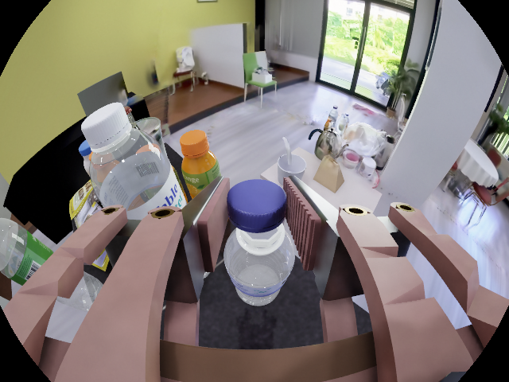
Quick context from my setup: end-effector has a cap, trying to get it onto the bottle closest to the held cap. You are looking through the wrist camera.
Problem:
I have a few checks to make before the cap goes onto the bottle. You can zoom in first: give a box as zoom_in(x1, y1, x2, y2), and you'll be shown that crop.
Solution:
zoom_in(220, 160, 320, 260)
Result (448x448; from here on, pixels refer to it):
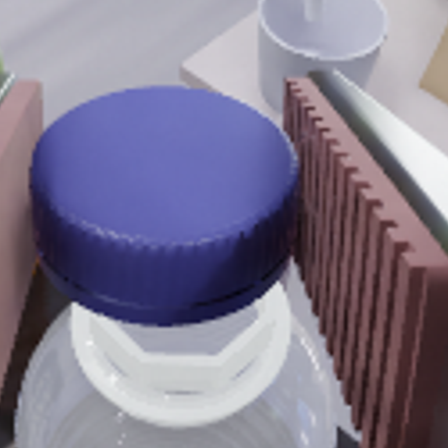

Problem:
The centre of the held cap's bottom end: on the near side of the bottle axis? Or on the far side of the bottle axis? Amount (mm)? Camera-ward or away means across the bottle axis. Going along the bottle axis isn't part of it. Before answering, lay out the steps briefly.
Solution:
Leading end at (164, 231), bottle at (182, 282)
Gap along the axis ≈ 11.7 mm
Pushed straight on, it lands at (163, 280)
Its miss has a component of 0.7 px to the far side
Scale that way ≈ 6.46 px/mm
Offset = 0.7 / 6.46 = 0.1 mm
Answer: far side, 0.1 mm

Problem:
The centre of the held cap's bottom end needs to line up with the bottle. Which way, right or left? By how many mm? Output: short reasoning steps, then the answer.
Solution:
Leading end at (164, 231), bottle at (182, 282)
Gap along the axis ≈ 11.7 mm
Pushed straight on, it lands at (163, 280)
Its miss has a component of 19.1 px left
Scale that way ≈ 7.62 px/mm
Offset = 19.1 / 7.62 = 2.5 mm
Answer: right, 2.5 mm

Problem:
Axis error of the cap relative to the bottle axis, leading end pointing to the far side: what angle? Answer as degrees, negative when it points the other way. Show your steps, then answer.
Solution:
If it were straight, the cap would be seen about 34° from end-on
It's seen about 48° from end-on
Its top leans 48 - 34 = 14° to the far side, so its leading end points to the near side
Answer: -14

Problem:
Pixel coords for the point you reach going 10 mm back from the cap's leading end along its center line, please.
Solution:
(164, 165)

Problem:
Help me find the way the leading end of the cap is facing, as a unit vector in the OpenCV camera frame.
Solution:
[0.01, 0.81, 0.58]

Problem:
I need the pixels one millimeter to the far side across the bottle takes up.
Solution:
6.5

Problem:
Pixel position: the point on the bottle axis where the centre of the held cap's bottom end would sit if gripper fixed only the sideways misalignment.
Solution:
(185, 232)
